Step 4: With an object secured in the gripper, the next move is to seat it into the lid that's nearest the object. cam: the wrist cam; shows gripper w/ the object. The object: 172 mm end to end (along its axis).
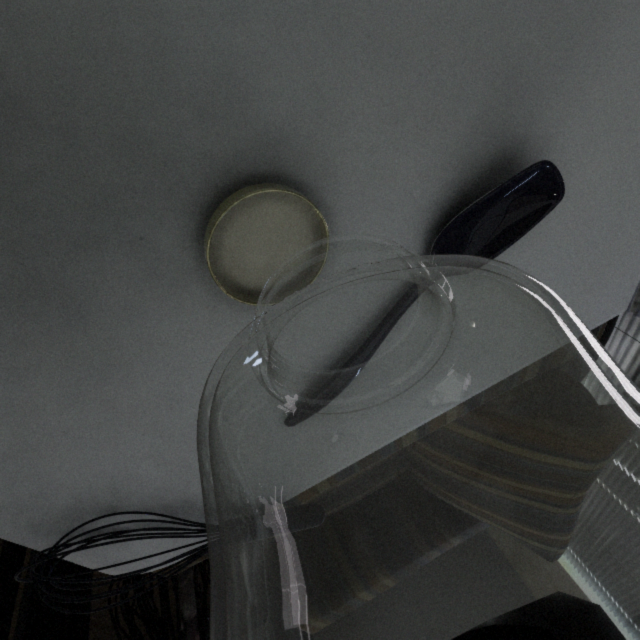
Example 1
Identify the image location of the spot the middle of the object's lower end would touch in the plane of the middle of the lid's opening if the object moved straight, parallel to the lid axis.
x=275, y=225
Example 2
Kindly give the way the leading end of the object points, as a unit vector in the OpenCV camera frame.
[-0.20, -0.61, 0.77]
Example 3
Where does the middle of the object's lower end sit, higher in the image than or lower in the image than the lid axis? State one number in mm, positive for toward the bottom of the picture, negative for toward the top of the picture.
-15
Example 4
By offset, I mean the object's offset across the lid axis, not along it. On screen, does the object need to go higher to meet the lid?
No
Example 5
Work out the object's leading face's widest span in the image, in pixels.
175
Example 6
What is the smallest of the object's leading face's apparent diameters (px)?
135
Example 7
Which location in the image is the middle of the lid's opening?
x=271, y=253
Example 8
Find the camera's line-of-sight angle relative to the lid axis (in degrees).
30
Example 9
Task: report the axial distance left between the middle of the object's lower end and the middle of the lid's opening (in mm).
79
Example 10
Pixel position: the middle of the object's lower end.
x=342, y=313
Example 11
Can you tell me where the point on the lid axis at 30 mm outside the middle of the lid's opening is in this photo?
x=290, y=281
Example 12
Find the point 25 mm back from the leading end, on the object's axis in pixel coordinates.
x=364, y=365
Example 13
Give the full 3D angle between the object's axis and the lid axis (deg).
11
